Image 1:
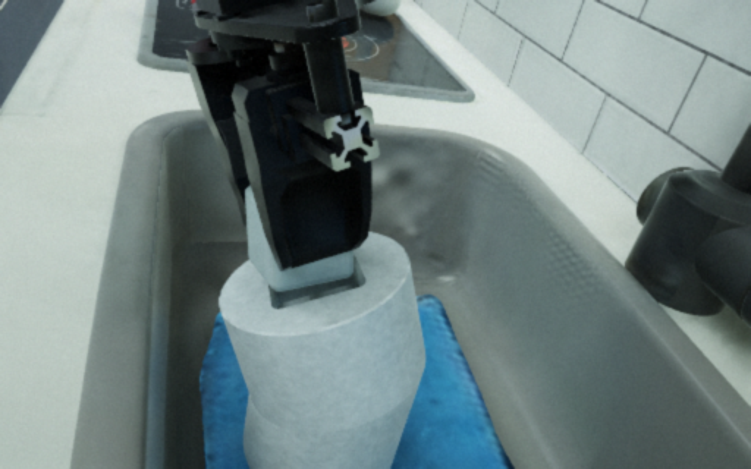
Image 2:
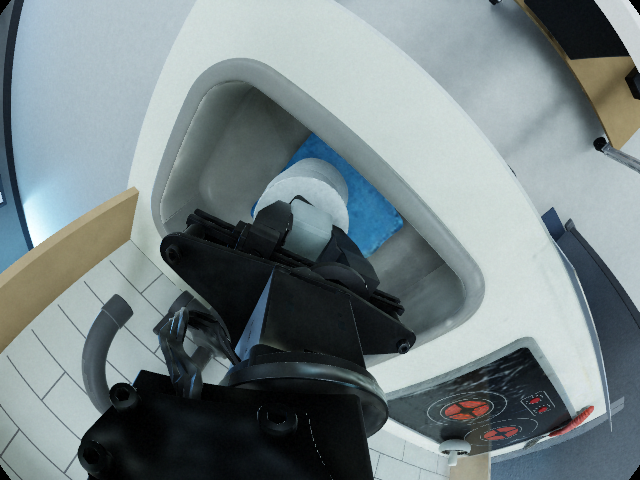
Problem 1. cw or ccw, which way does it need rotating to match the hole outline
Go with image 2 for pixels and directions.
cw

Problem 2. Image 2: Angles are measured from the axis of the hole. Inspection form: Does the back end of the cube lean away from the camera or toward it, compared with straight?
The back end leans 11° away from the camera.

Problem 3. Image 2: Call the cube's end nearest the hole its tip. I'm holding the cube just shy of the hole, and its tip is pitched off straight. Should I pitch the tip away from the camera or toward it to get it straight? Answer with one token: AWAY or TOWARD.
AWAY

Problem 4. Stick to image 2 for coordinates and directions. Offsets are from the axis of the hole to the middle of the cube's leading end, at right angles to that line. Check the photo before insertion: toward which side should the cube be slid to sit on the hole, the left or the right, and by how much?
The left, 2.6 mm

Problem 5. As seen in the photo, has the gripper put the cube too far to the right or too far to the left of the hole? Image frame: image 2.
It has put it too far to the right.

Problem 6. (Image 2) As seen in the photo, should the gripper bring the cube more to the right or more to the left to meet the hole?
It should bring it more to the left.

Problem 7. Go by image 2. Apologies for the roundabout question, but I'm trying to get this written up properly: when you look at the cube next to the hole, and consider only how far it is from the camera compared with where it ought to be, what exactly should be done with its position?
Move it farther from the camera

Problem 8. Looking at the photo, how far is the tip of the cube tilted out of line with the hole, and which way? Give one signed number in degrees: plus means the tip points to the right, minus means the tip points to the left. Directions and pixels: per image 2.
6°

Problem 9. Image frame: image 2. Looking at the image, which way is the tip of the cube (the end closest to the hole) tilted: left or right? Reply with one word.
right
